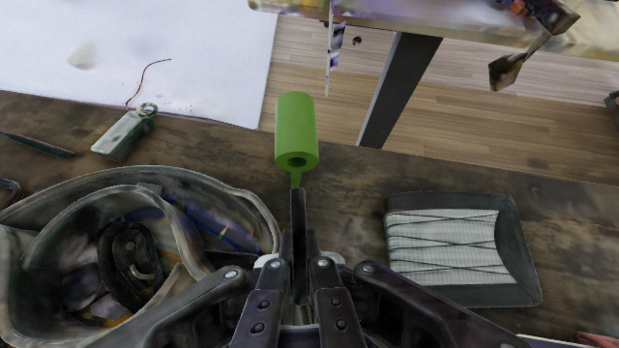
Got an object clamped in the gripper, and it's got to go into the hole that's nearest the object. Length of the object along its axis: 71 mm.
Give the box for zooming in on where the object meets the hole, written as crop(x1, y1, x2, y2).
crop(230, 120, 350, 240)
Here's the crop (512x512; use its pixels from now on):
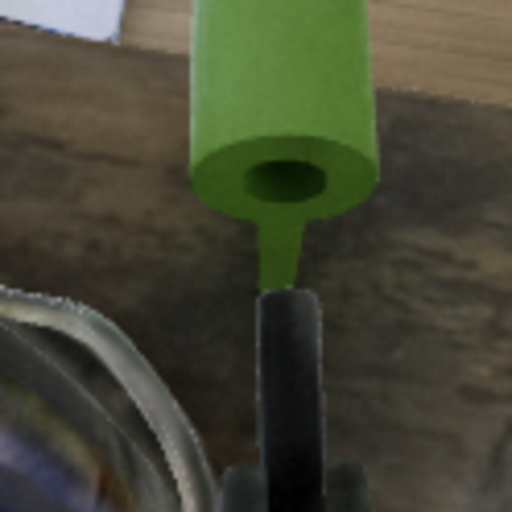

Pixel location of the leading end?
(287, 292)

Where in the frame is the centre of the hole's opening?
(284, 182)

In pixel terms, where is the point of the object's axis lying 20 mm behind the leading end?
(291, 419)

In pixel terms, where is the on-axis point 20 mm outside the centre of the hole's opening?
(287, 294)

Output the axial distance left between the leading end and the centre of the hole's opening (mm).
18.6

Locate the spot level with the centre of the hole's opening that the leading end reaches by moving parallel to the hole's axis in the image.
(285, 190)

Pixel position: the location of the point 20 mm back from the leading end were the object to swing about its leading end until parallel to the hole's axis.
(290, 414)

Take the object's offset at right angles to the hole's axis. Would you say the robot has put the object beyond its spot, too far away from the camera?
Yes

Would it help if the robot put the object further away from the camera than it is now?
No

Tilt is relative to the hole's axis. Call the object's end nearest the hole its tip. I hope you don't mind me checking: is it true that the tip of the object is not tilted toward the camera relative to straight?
No
